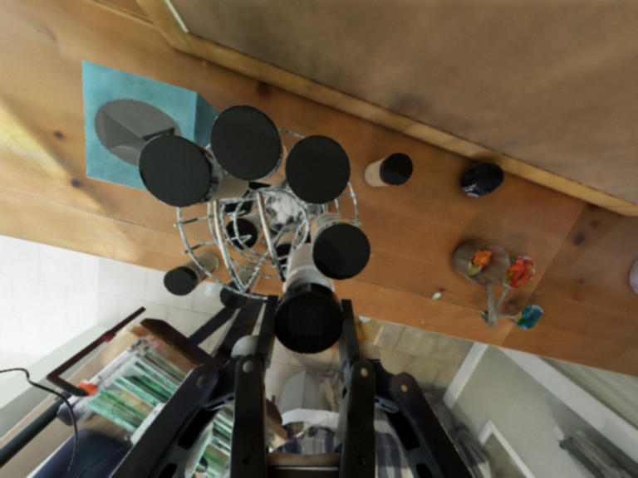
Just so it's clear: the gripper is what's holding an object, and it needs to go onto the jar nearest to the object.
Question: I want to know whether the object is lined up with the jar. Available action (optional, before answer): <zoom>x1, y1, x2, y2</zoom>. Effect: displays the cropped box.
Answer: <zoom>260, 240, 390, 370</zoom>
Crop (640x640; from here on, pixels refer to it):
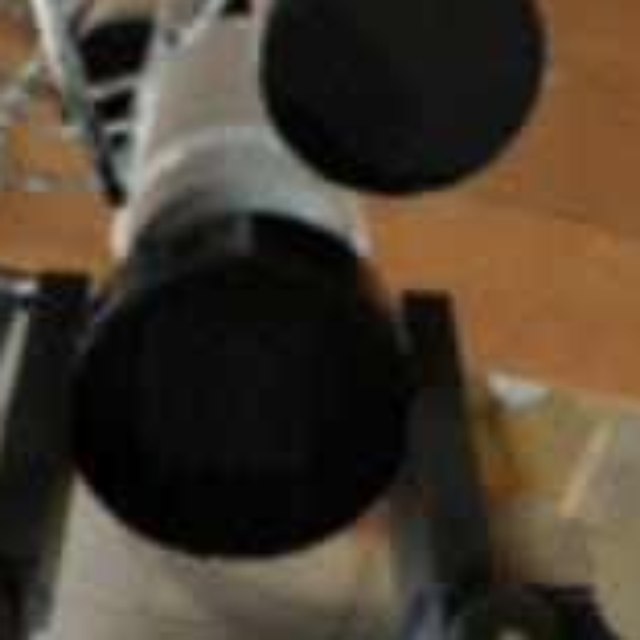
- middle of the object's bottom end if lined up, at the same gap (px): (243, 368)
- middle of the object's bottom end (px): (242, 357)
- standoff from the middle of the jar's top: 20.9 mm
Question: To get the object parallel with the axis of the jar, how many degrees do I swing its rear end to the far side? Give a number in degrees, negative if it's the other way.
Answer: +1.3
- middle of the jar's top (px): (241, 286)
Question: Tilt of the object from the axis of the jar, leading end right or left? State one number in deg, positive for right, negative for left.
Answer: +0.8
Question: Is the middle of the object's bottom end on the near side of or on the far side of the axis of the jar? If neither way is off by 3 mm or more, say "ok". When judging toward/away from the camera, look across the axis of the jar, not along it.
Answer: ok
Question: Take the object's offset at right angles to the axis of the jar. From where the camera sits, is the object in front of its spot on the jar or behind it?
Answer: in front
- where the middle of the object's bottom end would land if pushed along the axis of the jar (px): (240, 276)
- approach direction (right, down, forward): [-0.06, -0.24, 0.97]
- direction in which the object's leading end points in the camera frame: [-0.05, -0.22, 0.97]
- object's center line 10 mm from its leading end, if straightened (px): (243, 405)
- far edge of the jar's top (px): (244, 396)
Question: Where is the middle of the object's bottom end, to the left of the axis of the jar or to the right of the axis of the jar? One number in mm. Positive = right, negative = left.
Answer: -0.1
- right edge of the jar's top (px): (367, 281)
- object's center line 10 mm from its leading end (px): (242, 403)
